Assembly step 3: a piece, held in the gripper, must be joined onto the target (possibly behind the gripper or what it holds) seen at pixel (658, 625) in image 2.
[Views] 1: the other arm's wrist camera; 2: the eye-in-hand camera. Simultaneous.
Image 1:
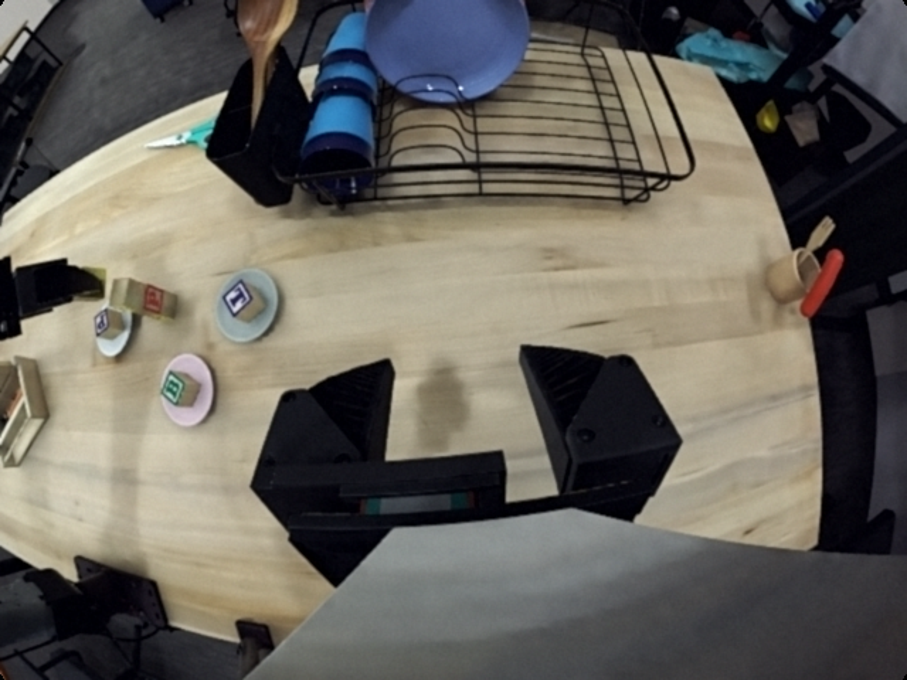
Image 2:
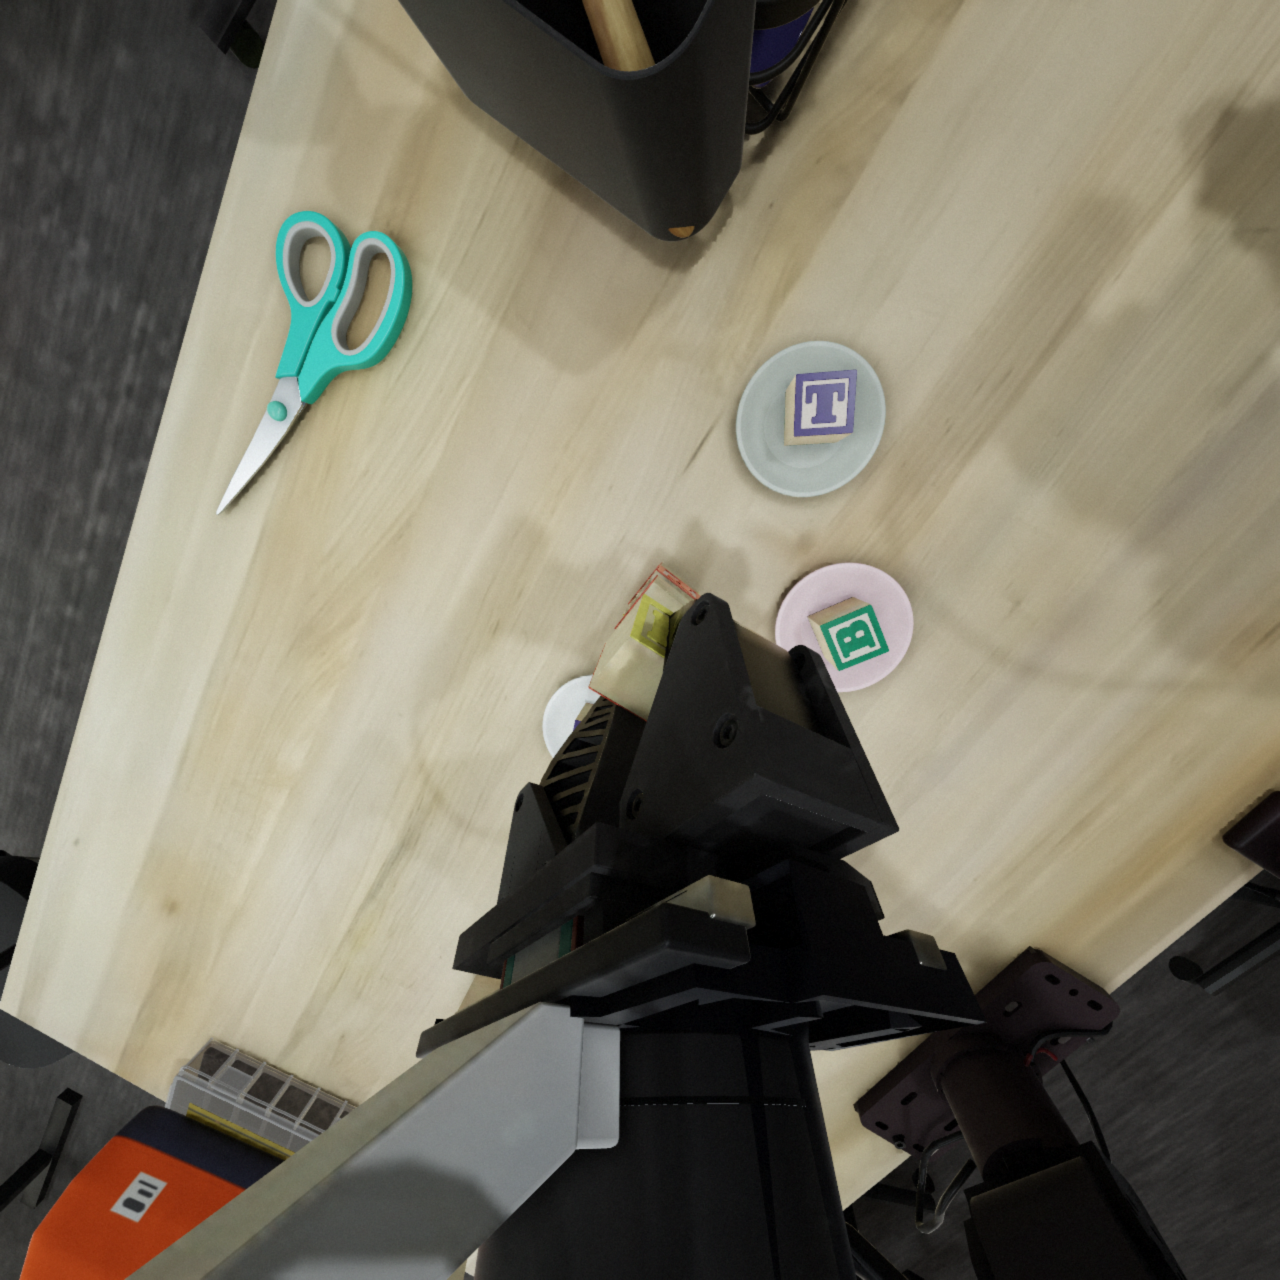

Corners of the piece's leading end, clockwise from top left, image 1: (98, 273), (106, 268), (105, 298), (97, 301)
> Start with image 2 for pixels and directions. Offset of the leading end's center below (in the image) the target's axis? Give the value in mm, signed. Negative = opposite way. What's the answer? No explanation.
0.0
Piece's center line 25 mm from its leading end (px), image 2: (644, 676)
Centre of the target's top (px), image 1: (118, 292)
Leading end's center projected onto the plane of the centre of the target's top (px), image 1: (118, 291)
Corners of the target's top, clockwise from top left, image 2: (652, 579), (704, 622), (664, 669), (613, 629)
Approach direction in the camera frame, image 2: [0.11, -0.23, 0.97]
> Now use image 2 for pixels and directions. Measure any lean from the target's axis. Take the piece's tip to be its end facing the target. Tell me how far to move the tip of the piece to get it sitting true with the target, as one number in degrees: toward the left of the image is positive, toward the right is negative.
3.5°
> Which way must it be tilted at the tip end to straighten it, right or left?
left
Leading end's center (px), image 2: (653, 638)
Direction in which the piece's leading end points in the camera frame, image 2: [0.16, -0.56, 0.81]
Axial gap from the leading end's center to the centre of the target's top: 25.3 mm
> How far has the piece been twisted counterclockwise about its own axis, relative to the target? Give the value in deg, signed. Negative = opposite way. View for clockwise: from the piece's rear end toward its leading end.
2.5
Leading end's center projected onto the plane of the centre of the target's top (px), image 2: (658, 625)
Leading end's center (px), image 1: (101, 285)
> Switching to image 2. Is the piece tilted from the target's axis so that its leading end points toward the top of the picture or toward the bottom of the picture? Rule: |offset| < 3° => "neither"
Up
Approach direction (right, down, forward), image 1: [0.02, 0.16, 0.99]
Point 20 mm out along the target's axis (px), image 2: (655, 635)
